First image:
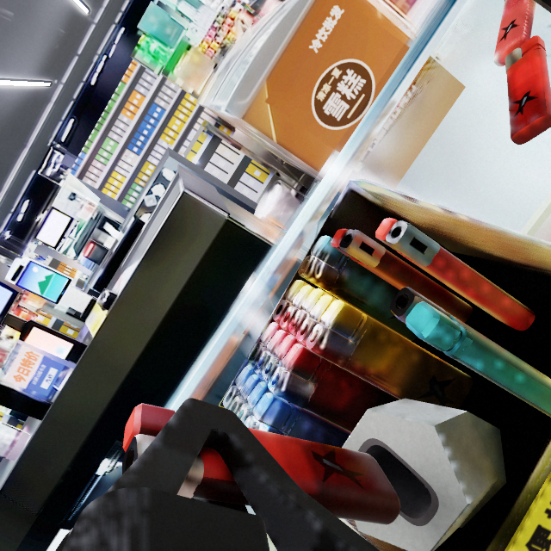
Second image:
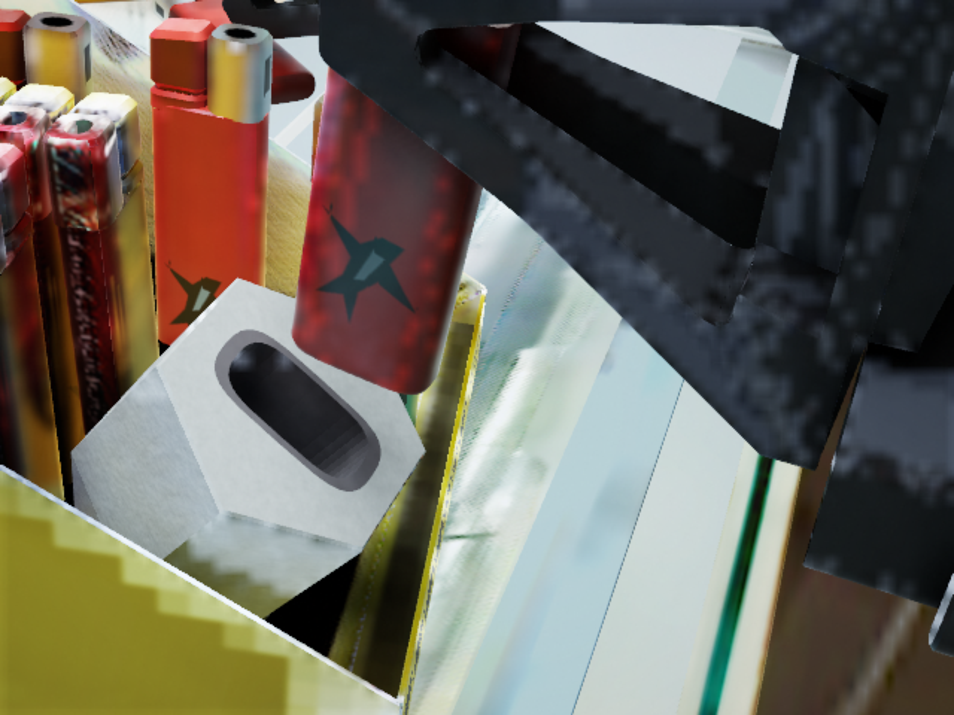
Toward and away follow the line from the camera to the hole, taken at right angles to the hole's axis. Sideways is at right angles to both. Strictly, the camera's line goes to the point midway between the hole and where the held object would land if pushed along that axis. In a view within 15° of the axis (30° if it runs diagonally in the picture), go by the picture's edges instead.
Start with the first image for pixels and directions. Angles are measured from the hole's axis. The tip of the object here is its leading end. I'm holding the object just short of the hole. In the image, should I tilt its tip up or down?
Up
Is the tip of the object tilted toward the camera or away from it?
toward
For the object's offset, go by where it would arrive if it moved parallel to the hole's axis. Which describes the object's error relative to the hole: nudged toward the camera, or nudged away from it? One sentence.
It's nudged toward the camera.
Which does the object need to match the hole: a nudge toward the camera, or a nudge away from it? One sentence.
It needs a nudge away from the camera.
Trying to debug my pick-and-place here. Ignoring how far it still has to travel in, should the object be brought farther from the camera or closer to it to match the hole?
Farther
